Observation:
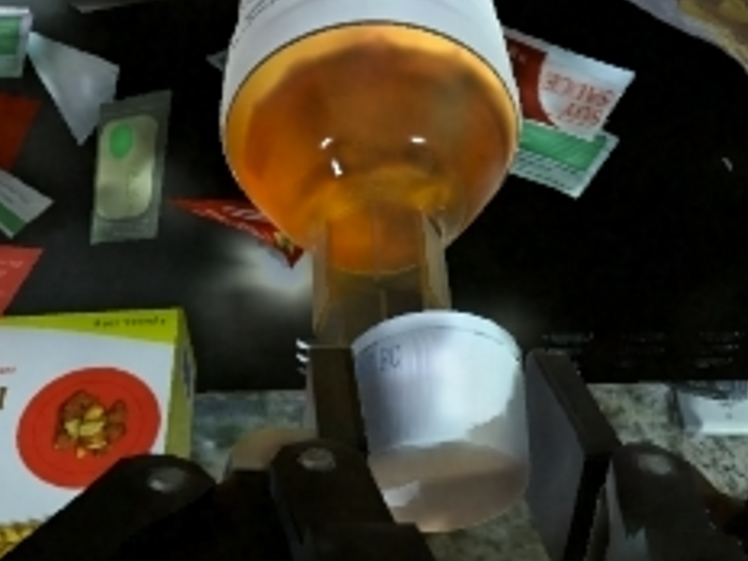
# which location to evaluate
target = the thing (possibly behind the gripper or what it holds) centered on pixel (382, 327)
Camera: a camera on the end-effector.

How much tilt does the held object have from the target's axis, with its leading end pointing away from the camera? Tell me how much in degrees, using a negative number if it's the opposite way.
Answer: -1

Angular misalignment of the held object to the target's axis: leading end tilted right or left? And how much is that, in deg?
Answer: Right, 2 degrees

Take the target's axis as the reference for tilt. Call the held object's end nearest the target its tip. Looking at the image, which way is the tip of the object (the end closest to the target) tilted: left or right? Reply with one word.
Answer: right

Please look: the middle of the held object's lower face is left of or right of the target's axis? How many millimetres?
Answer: Right, 8.0 mm

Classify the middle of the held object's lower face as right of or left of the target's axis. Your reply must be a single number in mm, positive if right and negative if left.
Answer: 8.0

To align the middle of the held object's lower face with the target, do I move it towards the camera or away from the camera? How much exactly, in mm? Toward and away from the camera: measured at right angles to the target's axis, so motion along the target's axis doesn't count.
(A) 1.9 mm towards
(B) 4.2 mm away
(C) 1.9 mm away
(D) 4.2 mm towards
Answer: B

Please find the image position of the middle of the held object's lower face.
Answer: [432, 368]

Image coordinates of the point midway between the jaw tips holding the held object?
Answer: [428, 403]

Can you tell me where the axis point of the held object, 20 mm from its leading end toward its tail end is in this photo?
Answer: [437, 468]

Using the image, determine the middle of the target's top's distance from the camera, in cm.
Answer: 18.7 cm

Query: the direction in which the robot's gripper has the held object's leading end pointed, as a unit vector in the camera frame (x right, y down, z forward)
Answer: [0.04, -0.82, 0.57]

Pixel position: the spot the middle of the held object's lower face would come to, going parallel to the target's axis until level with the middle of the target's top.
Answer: [424, 308]
